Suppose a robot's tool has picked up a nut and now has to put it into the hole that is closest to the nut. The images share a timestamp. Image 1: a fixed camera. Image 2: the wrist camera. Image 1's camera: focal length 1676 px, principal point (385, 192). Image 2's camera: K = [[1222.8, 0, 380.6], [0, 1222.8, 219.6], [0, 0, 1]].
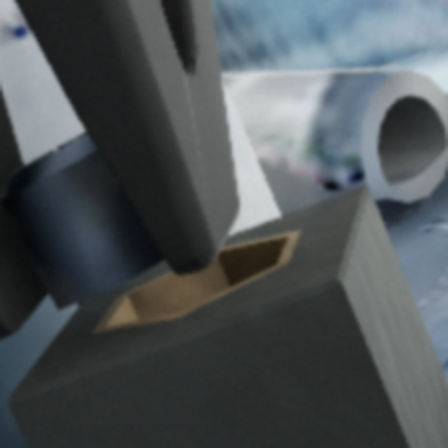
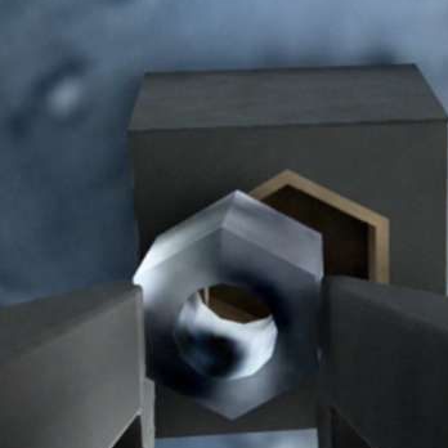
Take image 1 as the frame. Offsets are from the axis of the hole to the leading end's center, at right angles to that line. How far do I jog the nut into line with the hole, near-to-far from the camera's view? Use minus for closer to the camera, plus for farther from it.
-2.4 mm
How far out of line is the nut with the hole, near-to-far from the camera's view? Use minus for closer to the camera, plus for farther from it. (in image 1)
+2.4 mm
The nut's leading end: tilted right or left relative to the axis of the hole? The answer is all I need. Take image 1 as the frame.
right
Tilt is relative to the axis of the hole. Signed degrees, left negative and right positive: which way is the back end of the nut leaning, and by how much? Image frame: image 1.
-5.5°
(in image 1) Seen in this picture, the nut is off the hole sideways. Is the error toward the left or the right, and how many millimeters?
Toward the left, 4.0 mm
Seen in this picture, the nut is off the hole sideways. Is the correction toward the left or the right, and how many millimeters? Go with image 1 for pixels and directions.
Toward the right, 4.0 mm
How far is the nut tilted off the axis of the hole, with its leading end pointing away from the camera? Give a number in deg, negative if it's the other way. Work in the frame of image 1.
-4.5
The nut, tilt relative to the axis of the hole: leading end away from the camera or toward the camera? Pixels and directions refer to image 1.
toward
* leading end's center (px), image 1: (141, 262)
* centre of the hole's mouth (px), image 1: (199, 280)
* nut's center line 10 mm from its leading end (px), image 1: (86, 164)
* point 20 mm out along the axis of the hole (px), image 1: (109, 71)
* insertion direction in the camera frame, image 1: [0.36, 0.91, 0.20]
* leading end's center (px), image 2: (241, 280)
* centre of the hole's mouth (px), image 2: (291, 277)
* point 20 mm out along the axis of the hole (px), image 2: (302, 373)
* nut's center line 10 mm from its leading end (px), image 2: (228, 321)
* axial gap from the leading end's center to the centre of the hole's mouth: 3.1 mm
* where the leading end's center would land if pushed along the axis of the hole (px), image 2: (241, 267)
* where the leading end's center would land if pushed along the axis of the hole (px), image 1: (155, 293)
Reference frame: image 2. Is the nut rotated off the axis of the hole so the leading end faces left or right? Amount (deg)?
right, 6.5°
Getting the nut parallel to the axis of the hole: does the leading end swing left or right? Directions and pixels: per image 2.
left
